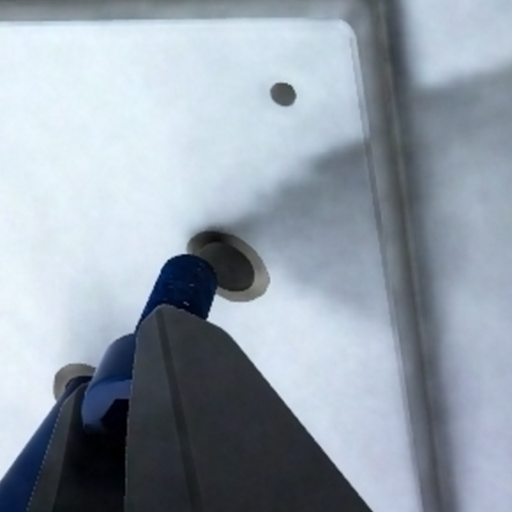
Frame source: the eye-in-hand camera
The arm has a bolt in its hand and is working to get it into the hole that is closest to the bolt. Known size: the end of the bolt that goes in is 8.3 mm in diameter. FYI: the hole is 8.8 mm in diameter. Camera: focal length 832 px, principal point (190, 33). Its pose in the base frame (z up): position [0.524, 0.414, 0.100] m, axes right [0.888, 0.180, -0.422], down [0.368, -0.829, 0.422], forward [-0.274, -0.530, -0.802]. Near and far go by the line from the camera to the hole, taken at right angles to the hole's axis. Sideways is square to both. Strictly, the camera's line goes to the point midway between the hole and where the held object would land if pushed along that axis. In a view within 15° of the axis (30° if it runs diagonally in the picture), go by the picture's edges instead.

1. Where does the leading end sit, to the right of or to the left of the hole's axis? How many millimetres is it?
left, 3.7 mm
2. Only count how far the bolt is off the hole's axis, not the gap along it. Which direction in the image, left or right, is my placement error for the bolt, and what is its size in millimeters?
Left, 3.7 mm
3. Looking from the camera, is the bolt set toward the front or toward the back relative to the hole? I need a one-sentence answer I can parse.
It is set toward the back.
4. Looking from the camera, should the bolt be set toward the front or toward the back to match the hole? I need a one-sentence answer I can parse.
It should be set toward the front.
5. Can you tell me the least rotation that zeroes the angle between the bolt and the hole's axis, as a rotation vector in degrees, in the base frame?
[12, -10, 0]
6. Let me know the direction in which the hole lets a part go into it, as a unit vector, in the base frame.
[0.00, 0.00, -1.00]
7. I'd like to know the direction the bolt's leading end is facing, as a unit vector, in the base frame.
[-0.18, -0.21, -0.96]
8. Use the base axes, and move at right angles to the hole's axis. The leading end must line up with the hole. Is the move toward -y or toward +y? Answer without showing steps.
+y
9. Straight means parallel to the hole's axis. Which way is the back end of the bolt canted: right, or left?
It's canted right.
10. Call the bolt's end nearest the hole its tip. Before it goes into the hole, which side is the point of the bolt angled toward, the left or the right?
It's angled toward the left.
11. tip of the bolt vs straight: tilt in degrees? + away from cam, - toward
+14°
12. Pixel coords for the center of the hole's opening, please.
(226, 267)
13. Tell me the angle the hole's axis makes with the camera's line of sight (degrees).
48 deg
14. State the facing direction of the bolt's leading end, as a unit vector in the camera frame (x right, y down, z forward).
[0.21, -0.30, 0.93]
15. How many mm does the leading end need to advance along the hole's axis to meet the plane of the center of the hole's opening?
4.1 mm
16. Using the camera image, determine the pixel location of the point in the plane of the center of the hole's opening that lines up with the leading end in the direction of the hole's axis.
(201, 259)
